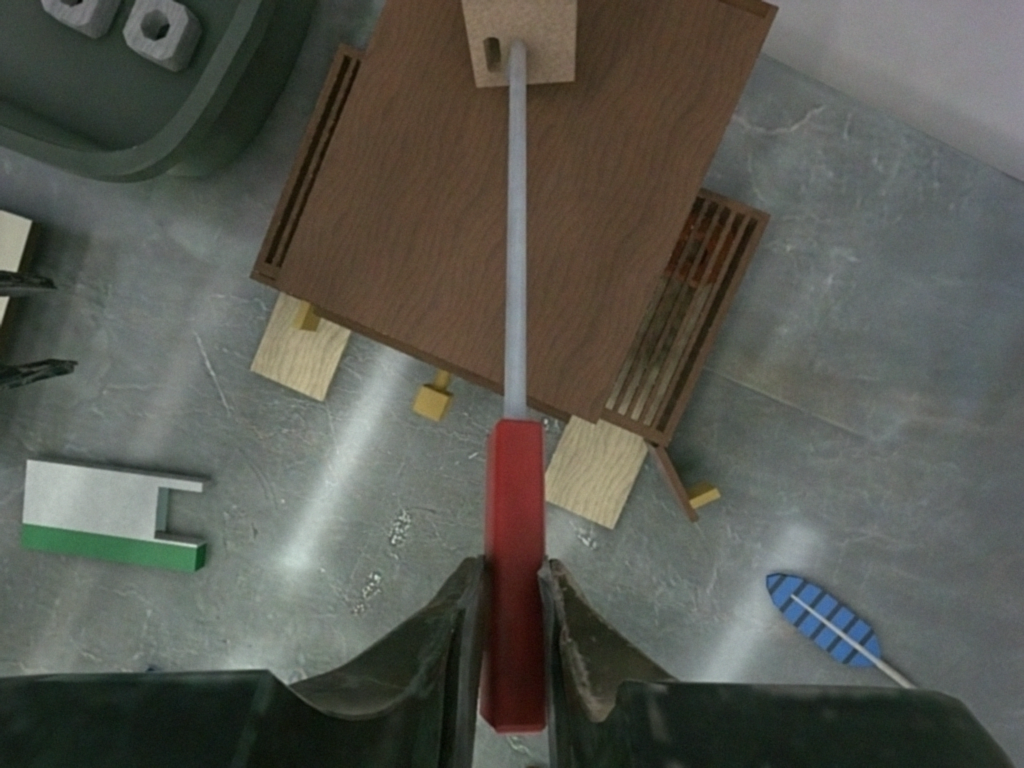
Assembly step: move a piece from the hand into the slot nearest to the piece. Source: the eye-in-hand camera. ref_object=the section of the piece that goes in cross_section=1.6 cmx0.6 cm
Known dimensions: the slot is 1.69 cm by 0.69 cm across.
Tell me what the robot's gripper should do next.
Tilt the piece's back end 5.6° farther from the camera, pivoting on its leading end. Roll it 16.9° counterclockwise, as seen from its back end. Move the piece 9.7 mm left and 1.1 mm farther from the camera. Then slide it straight in.

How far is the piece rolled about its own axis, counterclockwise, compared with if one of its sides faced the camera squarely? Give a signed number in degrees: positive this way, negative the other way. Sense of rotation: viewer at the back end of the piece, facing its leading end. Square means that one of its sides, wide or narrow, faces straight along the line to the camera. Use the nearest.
-12.0

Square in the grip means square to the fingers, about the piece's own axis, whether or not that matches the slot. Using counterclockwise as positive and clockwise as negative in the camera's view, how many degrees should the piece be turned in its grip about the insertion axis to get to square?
+14.6°

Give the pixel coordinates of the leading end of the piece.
(515, 58)

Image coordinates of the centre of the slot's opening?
(493, 55)

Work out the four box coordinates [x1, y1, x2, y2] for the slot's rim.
[483, 37, 502, 72]

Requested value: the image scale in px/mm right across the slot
2.3

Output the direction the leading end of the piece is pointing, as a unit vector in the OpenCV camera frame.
[0.01, -0.91, 0.41]

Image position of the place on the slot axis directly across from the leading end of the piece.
(492, 60)
